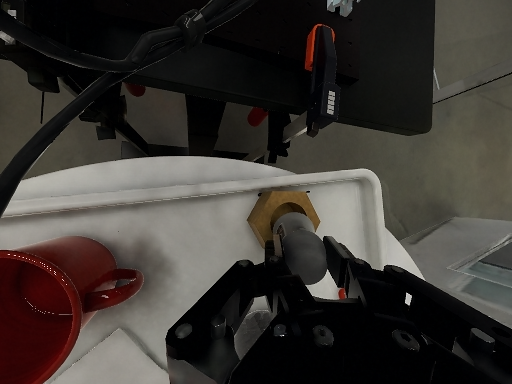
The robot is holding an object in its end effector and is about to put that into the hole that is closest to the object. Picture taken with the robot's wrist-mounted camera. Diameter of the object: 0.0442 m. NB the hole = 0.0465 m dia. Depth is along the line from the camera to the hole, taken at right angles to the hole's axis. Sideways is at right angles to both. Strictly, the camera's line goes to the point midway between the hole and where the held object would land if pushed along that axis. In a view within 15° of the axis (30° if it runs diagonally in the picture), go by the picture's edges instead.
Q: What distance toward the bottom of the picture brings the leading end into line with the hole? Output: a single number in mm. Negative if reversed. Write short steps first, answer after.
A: Leading end at (293, 231), hole at (289, 222)
Gap along the axis ≈ 9.6 mm
Pushed straight in, it lands at (289, 230)
Its miss has a component of 7.0 px toward the bottom of the picture
Scale that way ≈ 0.9 px/mm
Offset = 7.0 / 0.9 = 7.8 mm
Answer: -7.8
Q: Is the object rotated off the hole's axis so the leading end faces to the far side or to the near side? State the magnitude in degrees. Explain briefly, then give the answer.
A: Leading end at (293, 231)
50 mm back along its center line: (302, 255)
If it were straight, that would be at (322, 243)
The difference has a component of 12.6 px to the near side
At about 1.05 px/mm, that's 12.6 / 1.05 = 12.0 mm
Its rear end leans asin(12.0 / 50) = 14° that way, so its leading end points to the far side
Answer: Far side, 14 degrees
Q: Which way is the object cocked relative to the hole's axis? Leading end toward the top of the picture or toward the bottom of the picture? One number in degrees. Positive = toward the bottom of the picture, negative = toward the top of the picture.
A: -17
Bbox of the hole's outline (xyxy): [270, 202, 307, 243]
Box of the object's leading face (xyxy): [272, 211, 314, 250]
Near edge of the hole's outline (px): (271, 216)
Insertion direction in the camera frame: [-0.29, 0.02, 0.96]
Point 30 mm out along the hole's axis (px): (303, 227)
